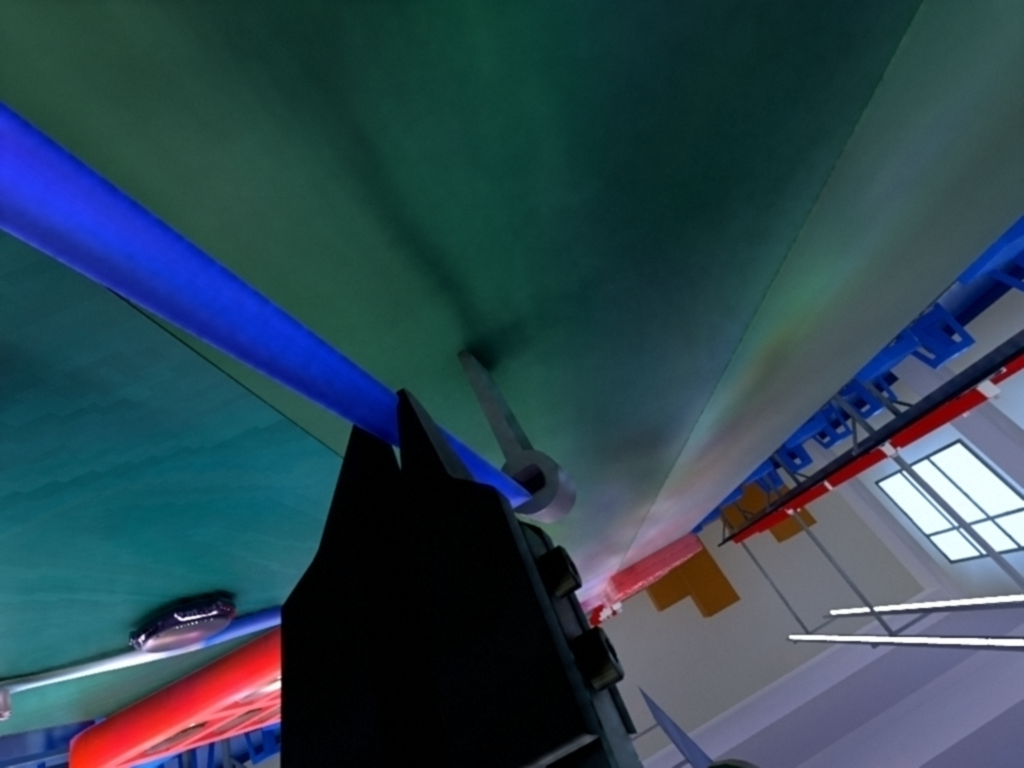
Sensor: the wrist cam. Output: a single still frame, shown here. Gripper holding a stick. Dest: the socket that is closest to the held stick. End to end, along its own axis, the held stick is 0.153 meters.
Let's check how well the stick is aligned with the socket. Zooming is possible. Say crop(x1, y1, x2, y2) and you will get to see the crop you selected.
crop(470, 430, 620, 580)
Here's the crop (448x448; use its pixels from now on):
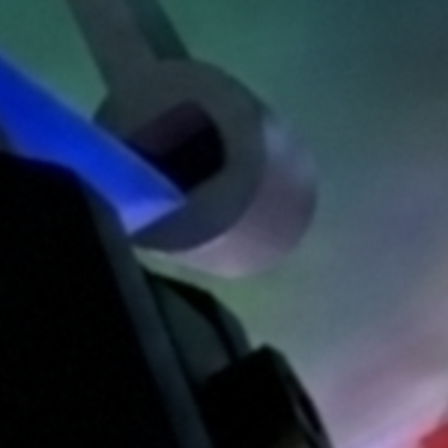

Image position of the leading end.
(155, 216)

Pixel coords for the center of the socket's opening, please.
(172, 153)

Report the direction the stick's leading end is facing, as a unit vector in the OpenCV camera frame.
[0.33, 0.42, 0.85]

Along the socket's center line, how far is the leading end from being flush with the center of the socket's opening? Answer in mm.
2.4 mm

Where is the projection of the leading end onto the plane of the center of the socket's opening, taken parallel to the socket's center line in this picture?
(162, 219)

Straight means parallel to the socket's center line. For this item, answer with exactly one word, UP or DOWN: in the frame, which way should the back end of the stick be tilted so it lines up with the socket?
DOWN

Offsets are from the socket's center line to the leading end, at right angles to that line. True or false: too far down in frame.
True

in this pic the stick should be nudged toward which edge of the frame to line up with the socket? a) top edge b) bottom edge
a
